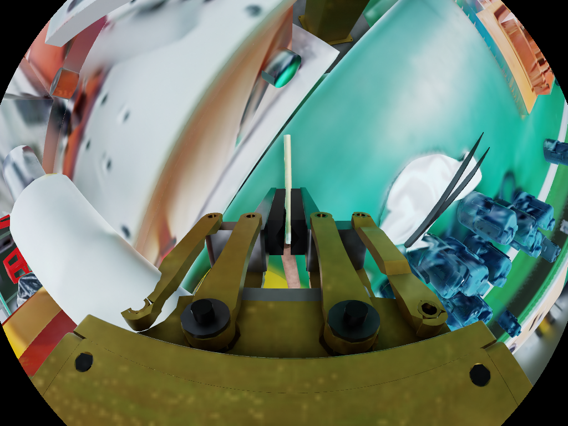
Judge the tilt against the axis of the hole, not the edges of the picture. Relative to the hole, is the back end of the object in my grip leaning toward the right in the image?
Yes
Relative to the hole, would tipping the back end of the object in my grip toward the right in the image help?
No
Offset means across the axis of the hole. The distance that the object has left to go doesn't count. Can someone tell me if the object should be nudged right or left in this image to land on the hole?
It should be nudged left.
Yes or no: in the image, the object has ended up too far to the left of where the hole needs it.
No
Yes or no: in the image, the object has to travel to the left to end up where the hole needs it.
Yes
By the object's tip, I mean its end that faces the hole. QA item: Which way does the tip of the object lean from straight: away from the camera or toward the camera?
The tip leans 6.5° toward the camera.
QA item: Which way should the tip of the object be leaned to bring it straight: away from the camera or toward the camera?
The tip should be leaned 6.5° away from the camera.
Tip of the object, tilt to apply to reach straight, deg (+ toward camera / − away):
-6.5°
